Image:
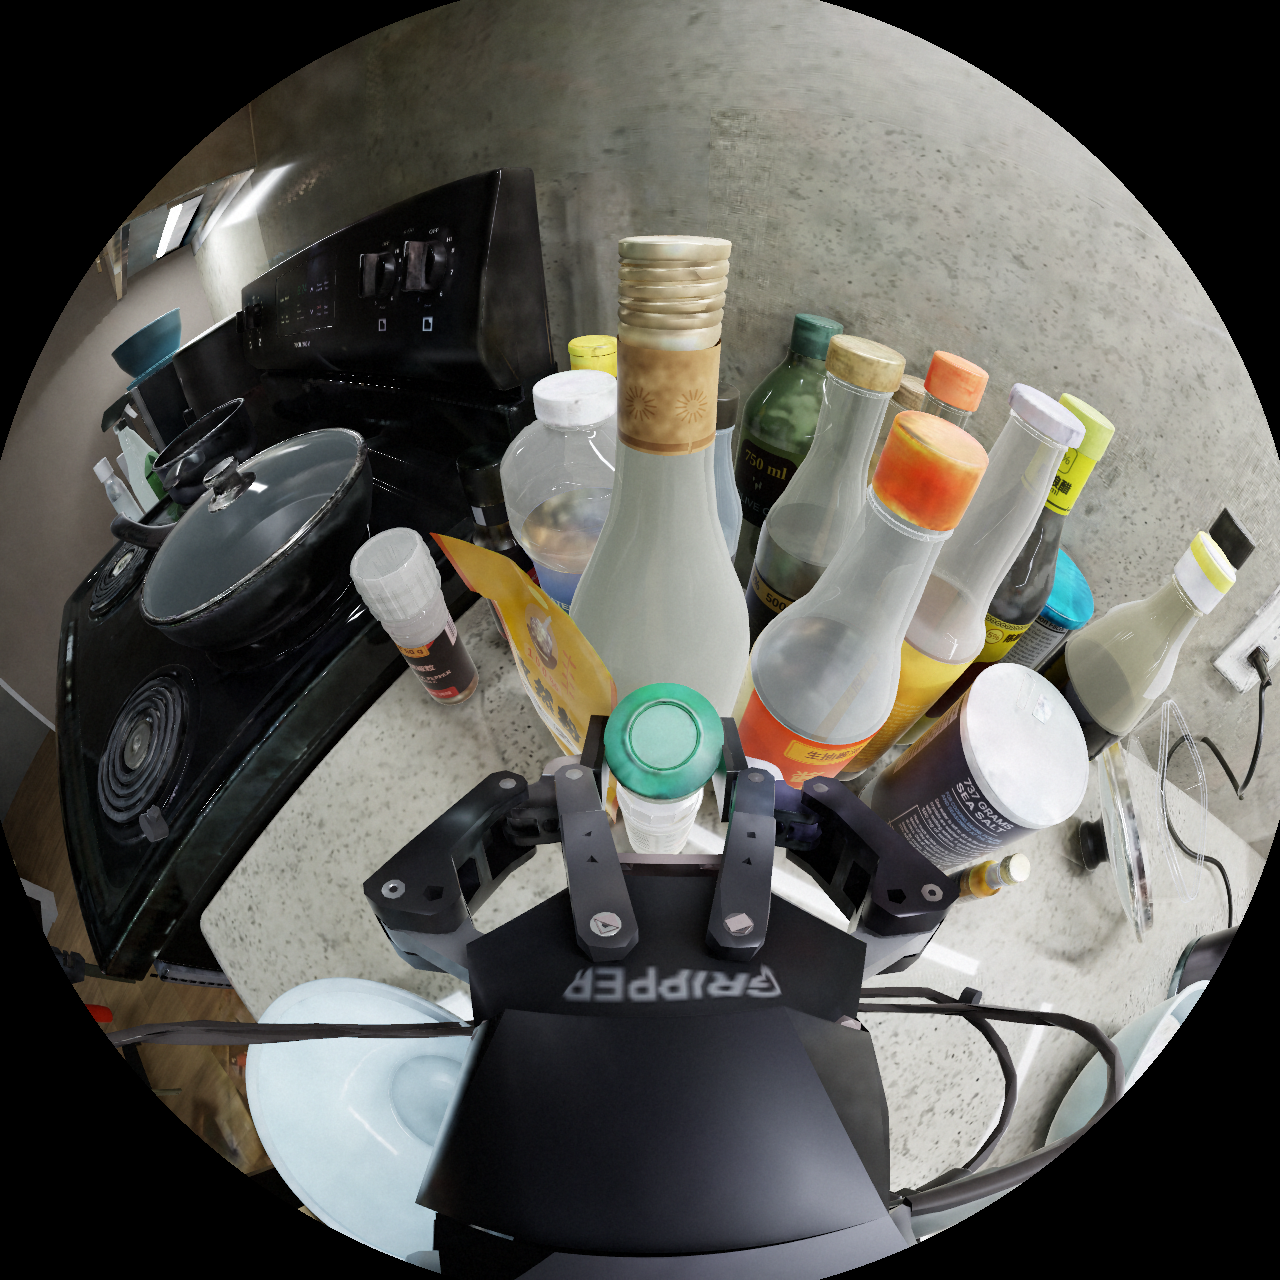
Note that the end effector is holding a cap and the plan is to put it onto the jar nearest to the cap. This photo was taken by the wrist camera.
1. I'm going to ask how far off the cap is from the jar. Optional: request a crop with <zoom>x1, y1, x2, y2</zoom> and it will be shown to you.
<zoom>560, 640, 750, 830</zoom>
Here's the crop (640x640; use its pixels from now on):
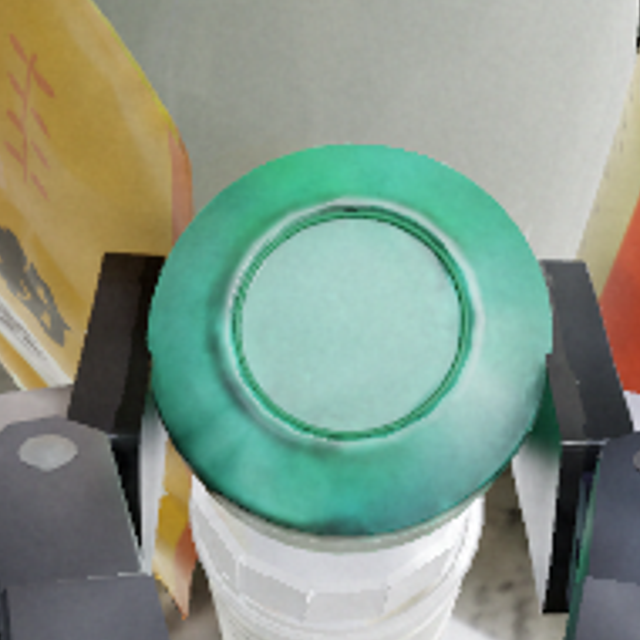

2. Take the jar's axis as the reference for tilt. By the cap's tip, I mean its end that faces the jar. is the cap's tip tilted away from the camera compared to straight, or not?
yes

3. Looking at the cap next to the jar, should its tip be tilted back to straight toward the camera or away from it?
Its tip should be tilted back toward the camera.

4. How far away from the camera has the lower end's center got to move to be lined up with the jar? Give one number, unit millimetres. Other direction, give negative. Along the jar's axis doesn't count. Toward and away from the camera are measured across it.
-1.8

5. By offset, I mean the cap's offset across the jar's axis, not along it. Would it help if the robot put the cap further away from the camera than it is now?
No

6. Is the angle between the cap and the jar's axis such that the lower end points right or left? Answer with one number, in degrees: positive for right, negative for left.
-1

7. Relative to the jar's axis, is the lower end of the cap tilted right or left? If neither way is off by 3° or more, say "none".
none

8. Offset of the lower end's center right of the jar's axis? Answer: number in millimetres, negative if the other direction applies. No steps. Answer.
0.4
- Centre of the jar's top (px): (336, 454)
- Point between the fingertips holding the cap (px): (342, 327)
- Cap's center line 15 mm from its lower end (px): (357, 332)
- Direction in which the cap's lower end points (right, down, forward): [0.00, 0.49, 0.87]
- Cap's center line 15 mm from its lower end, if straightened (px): (356, 315)
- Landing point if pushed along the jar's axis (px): (342, 440)
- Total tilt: 7°
